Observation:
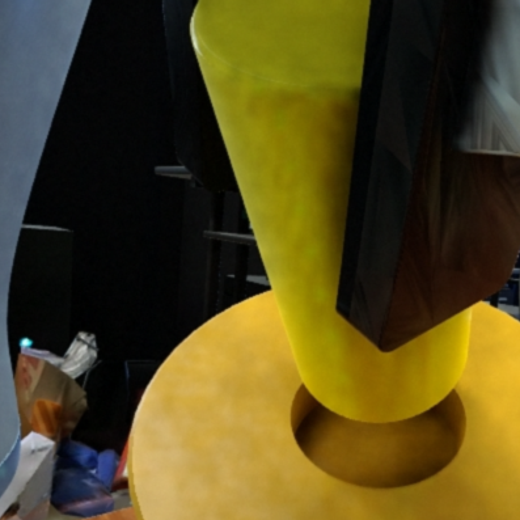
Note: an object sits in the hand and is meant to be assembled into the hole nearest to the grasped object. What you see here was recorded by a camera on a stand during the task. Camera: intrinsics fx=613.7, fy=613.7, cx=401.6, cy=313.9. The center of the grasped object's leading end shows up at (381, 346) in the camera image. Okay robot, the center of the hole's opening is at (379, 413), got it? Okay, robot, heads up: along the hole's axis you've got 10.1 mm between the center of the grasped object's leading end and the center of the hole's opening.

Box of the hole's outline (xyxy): [290, 352, 466, 487]
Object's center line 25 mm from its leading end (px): (373, 248)
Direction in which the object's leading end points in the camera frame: [0.02, 0.60, 0.80]
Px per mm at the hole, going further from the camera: 4.3
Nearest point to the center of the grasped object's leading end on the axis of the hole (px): (383, 372)
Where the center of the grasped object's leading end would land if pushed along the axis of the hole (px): (377, 386)
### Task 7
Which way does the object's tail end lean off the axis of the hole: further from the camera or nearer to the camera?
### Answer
Nearer
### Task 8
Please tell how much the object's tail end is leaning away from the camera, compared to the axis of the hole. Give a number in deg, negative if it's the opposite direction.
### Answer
-14
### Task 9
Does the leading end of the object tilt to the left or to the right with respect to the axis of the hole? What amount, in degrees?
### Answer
6 degrees right
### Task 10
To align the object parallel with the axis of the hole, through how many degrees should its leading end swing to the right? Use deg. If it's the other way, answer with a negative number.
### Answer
-6
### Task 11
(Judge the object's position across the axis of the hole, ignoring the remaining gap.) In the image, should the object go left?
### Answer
No
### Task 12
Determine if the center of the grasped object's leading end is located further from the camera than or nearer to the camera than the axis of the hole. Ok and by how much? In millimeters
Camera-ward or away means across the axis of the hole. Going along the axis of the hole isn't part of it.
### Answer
6.3 mm further
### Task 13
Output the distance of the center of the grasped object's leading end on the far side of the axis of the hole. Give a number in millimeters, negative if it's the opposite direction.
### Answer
+6.3
